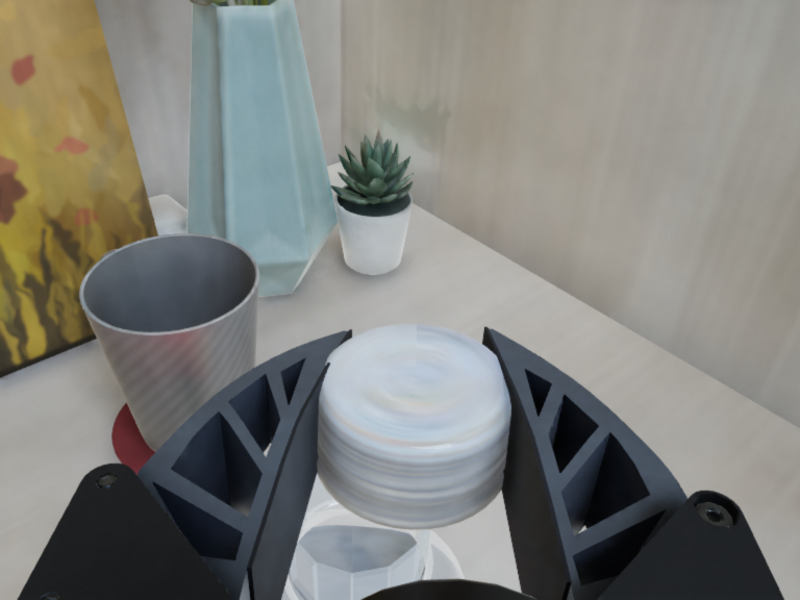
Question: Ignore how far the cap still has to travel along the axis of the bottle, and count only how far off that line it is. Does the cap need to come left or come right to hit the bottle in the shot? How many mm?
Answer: Left, 12 mm
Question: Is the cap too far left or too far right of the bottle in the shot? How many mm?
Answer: Right, 12 mm
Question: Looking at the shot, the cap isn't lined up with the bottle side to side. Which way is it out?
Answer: Right
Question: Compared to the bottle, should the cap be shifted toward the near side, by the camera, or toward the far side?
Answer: Toward the far side, 5 mm.
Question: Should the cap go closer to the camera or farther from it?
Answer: Farther
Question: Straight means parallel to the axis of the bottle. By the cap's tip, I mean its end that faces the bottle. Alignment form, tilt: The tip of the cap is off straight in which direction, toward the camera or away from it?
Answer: The tip is off straight by 4° toward the camera.
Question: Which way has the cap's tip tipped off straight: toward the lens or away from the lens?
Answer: Toward the lens, by 4°.
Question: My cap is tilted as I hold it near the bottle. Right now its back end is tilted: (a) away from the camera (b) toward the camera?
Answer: a
